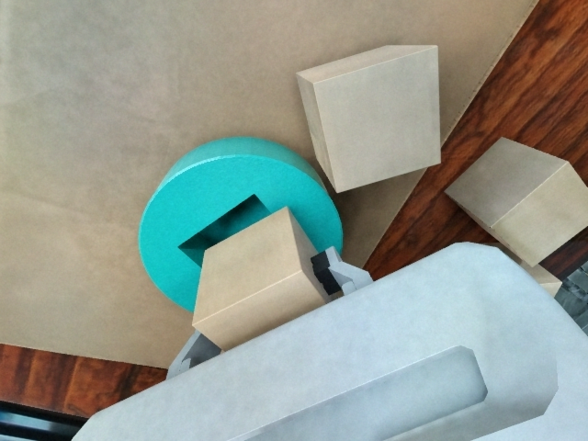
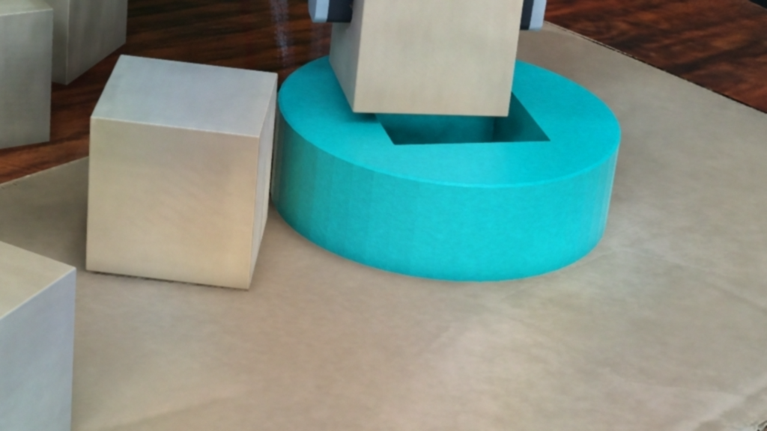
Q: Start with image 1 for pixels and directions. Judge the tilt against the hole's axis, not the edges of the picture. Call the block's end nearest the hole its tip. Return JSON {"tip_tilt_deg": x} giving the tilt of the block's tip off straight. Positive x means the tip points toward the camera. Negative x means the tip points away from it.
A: {"tip_tilt_deg": 3}

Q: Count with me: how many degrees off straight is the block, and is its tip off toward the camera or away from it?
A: 3 degrees, toward the camera.

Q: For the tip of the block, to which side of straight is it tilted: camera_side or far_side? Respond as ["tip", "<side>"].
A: ["tip", "camera_side"]

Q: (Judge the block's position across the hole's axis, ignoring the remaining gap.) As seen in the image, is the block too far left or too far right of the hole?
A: Too far right

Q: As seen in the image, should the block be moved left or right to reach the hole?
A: Left

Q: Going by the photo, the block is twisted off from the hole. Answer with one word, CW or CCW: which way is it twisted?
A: CW

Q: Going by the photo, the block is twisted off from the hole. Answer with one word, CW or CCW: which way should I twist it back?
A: CCW

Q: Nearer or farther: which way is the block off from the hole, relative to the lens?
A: Farther
